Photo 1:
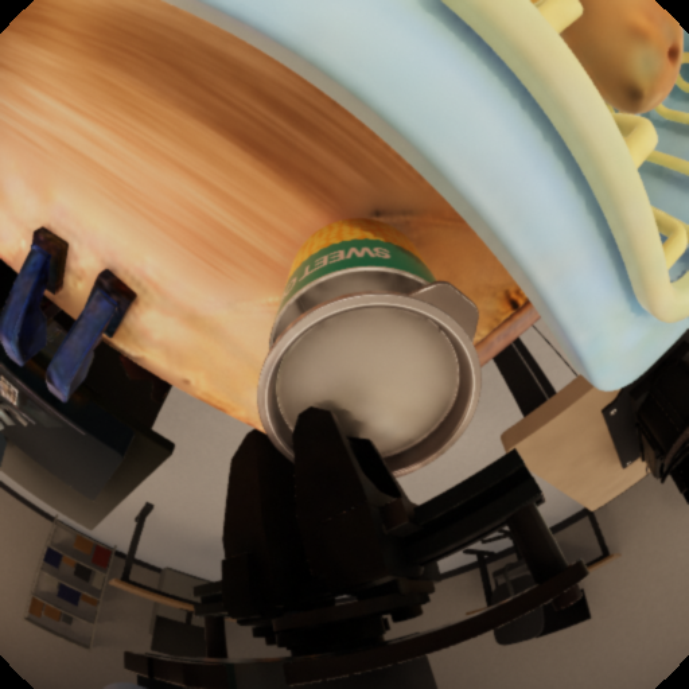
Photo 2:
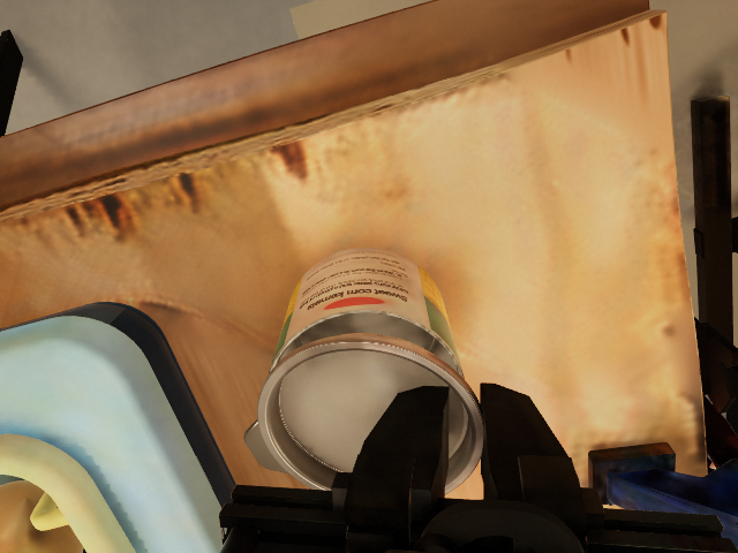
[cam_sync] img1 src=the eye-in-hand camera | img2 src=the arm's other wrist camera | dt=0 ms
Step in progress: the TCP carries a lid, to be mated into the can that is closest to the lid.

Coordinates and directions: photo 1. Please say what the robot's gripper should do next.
Swing the lid's tail end 3.6° left and 11.4° away from the camera, pivoting on its leading end. Move the lid 3.7 mm towards the camera. Then slide it straight in.
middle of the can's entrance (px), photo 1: (367, 359)
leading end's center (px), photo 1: (369, 389)
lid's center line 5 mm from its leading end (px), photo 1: (371, 399)
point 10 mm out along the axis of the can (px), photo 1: (369, 381)
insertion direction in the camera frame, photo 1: [-0.02, -0.59, 0.81]
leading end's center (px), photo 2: (372, 409)
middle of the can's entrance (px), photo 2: (366, 399)
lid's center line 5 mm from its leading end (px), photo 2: (370, 422)
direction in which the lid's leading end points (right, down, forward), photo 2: [0.14, -0.51, 0.85]
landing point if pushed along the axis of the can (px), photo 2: (372, 390)
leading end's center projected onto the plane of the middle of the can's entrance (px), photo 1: (367, 368)
